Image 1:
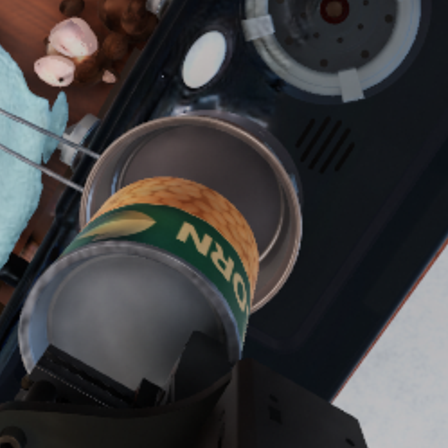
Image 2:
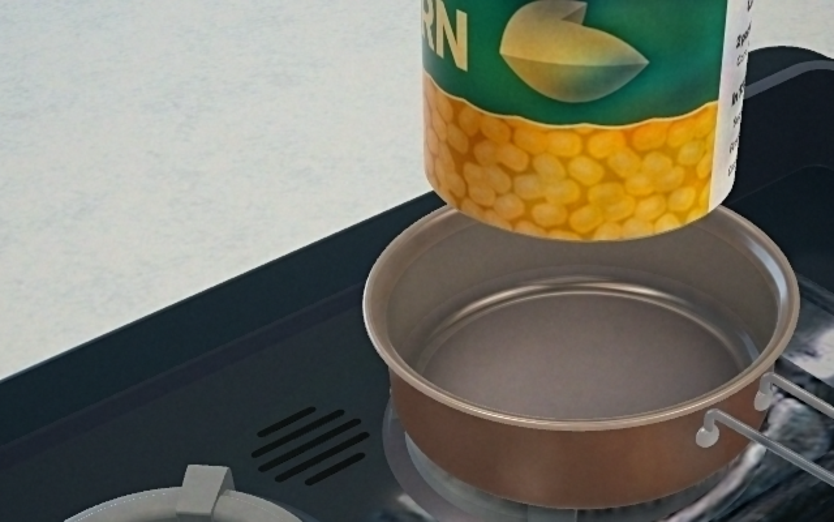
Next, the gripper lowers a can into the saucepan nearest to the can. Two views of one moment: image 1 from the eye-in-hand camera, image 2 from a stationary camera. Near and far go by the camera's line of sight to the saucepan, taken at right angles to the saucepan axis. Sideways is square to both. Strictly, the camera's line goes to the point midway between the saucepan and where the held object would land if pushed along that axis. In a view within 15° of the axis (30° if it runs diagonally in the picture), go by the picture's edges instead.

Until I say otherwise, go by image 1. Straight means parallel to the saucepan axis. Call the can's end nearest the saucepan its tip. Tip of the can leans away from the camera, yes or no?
No
